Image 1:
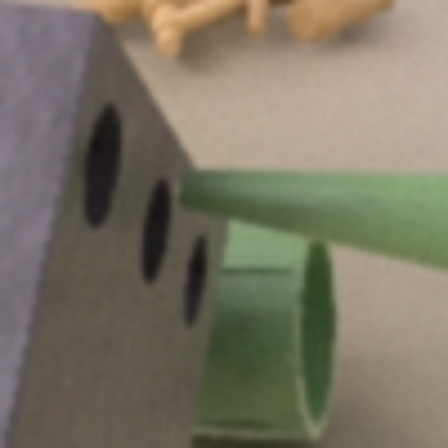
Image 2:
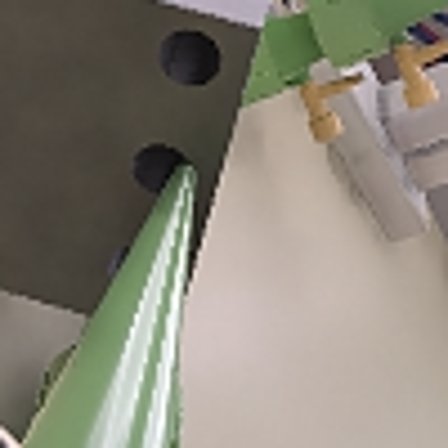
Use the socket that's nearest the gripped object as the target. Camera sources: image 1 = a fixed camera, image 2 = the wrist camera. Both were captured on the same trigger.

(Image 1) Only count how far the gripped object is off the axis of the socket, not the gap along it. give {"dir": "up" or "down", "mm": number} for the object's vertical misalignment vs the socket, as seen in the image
{"dir": "up", "mm": 4.4}

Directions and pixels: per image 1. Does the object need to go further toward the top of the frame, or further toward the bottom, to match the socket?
Further toward the bottom

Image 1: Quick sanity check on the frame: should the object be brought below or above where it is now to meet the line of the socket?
Below
